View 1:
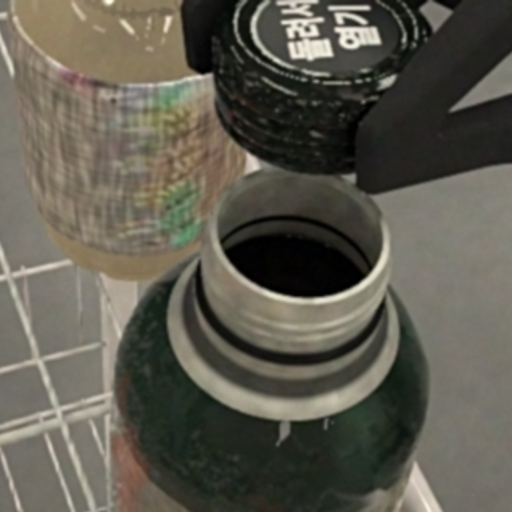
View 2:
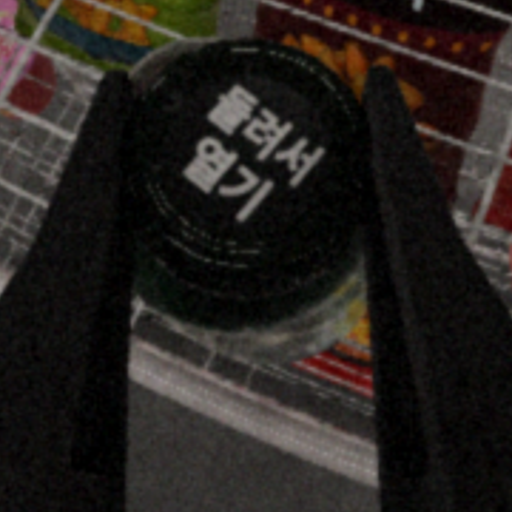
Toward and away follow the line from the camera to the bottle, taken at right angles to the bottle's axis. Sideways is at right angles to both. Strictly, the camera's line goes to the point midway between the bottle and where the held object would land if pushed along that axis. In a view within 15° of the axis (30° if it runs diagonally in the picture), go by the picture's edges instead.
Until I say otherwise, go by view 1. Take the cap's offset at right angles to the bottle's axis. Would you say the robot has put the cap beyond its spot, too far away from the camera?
Yes

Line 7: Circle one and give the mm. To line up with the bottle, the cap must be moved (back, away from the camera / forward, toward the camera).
Forward, toward the camera, 19 mm

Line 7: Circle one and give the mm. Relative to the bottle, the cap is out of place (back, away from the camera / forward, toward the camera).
Back, away from the camera, 19 mm

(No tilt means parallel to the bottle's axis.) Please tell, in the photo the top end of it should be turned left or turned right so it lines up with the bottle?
right

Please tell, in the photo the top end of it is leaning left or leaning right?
left

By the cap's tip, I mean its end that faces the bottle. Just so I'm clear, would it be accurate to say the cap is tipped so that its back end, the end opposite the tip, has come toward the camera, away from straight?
No
